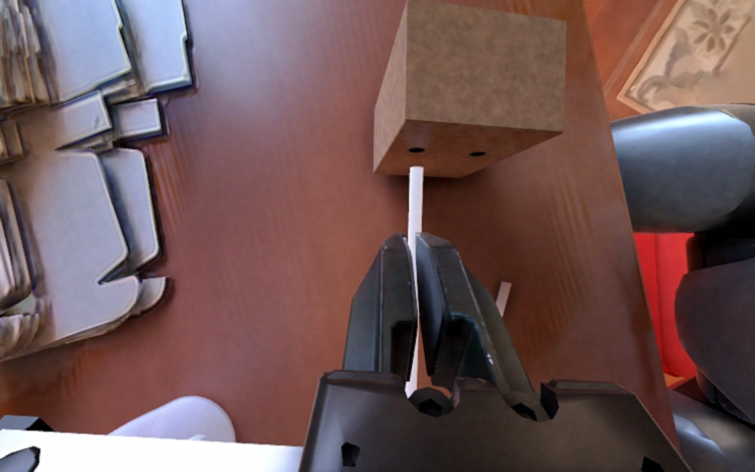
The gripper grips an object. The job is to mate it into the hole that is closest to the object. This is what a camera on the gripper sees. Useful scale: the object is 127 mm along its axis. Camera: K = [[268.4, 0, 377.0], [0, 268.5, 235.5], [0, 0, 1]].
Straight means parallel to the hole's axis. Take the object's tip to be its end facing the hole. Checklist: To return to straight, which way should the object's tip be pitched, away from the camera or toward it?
The tip should be pitched 4.0° away from the camera.
